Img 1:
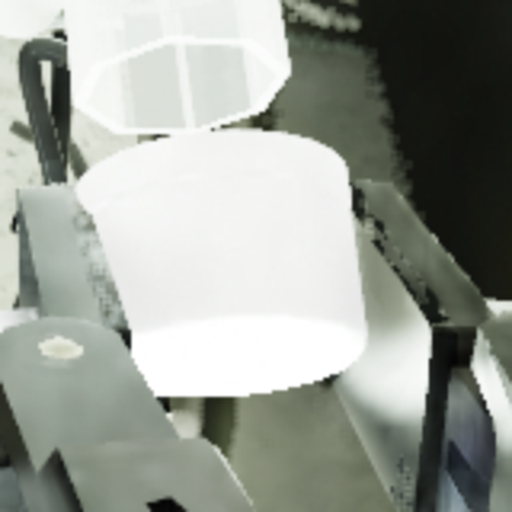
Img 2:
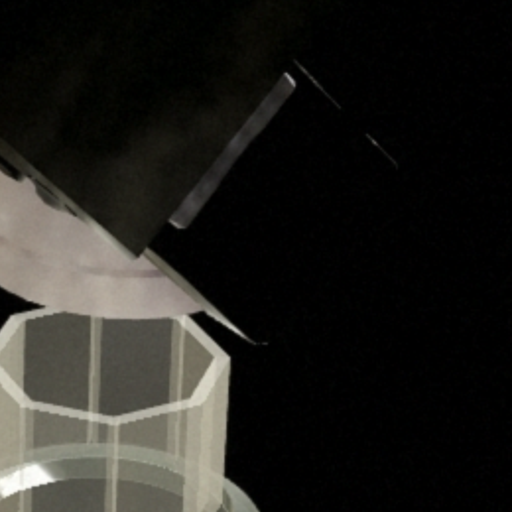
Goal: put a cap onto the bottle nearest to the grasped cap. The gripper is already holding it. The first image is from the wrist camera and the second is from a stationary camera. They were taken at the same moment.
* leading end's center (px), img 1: [208, 186]
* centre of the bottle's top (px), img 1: [180, 89]
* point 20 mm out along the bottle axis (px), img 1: [202, 257]
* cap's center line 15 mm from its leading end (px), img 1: [223, 318]
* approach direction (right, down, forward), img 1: [-0.05, -0.89, 0.46]
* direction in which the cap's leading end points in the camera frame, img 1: [-0.02, -0.90, 0.43]
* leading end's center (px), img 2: [115, 243]
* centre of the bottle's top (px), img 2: [105, 358]
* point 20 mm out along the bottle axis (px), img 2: [111, 171]
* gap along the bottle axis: 10.8 mm
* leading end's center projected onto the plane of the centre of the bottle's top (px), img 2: [112, 342]
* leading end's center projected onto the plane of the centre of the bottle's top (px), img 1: [197, 98]
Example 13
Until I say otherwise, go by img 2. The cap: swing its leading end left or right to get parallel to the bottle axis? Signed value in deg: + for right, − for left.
2
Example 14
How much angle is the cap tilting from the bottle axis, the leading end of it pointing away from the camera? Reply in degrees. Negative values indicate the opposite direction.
0
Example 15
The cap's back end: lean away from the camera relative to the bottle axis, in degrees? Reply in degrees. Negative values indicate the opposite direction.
0
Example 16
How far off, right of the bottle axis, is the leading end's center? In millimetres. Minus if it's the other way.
0.6
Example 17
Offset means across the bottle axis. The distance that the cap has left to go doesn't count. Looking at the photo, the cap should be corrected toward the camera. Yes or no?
Yes
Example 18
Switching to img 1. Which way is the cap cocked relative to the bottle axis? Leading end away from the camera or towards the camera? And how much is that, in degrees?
towards, 1°
